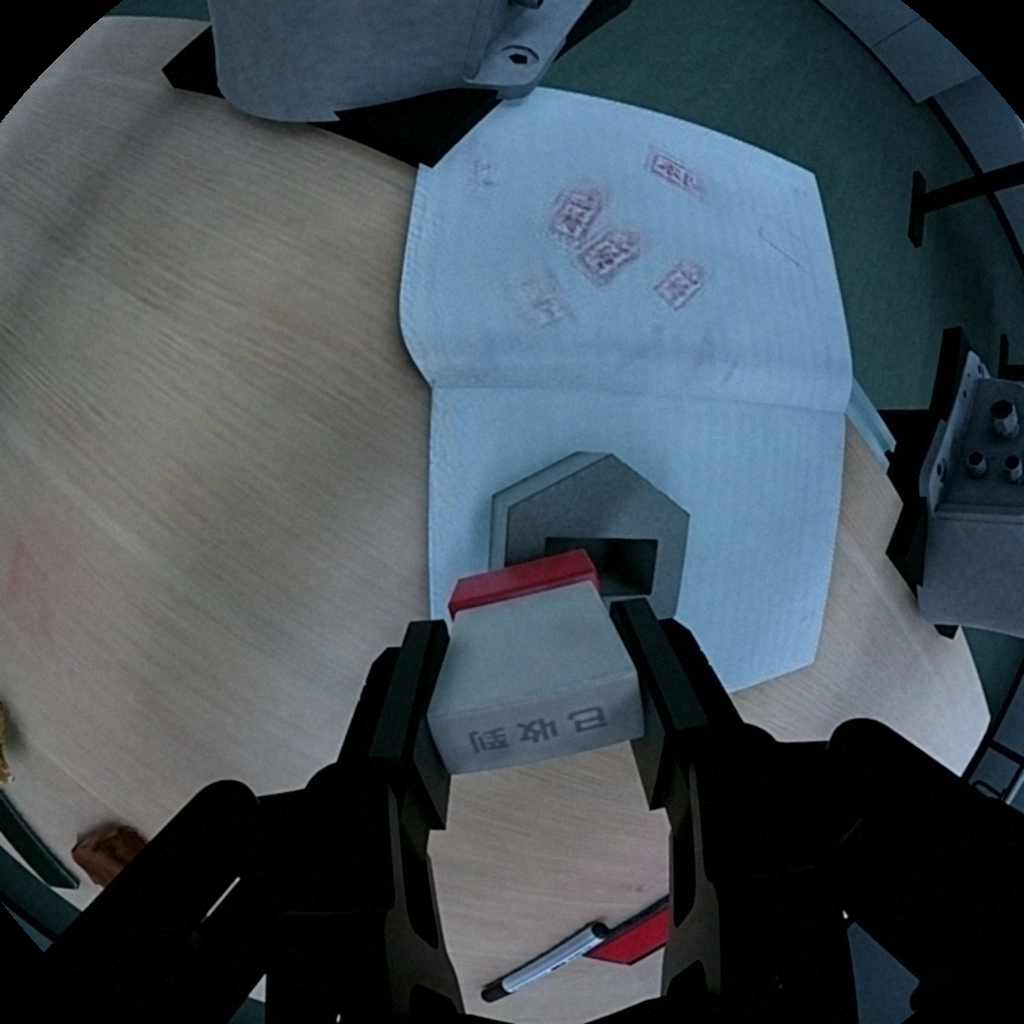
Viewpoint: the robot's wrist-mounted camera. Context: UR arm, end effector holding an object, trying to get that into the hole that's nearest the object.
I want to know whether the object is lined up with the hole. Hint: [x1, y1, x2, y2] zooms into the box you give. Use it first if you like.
[360, 410, 780, 830]
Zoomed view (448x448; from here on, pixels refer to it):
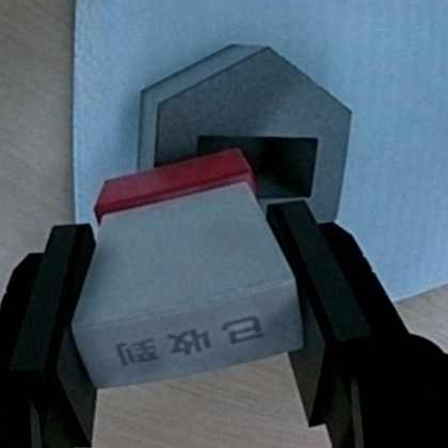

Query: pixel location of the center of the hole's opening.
[258, 168]

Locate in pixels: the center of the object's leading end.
[178, 194]

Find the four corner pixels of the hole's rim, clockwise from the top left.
[197, 135], [318, 137], [310, 197], [192, 200]

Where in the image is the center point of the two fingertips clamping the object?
[184, 271]

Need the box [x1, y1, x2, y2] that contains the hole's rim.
[192, 135, 318, 200]

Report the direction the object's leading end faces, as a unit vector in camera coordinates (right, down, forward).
[0.01, -0.17, 0.99]

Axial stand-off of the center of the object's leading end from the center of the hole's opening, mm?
5.1 mm

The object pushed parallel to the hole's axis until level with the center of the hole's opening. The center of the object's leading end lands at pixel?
[174, 189]

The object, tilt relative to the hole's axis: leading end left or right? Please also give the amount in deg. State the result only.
Right, 11°

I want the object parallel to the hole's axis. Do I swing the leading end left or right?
Left

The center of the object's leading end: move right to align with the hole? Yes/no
Yes

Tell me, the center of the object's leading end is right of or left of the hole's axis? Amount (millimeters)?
Left, 25.2 mm

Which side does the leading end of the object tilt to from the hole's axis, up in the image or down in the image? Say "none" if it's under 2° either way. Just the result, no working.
none

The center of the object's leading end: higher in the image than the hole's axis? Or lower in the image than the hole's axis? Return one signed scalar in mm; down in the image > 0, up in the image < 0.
4.6

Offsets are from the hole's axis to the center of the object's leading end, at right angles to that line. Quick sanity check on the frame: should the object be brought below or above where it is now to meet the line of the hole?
Above

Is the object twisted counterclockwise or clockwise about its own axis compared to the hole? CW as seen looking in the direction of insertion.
Counterclockwise

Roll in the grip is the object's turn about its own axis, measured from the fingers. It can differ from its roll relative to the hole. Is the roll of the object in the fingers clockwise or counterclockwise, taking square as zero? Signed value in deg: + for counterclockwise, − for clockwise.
8
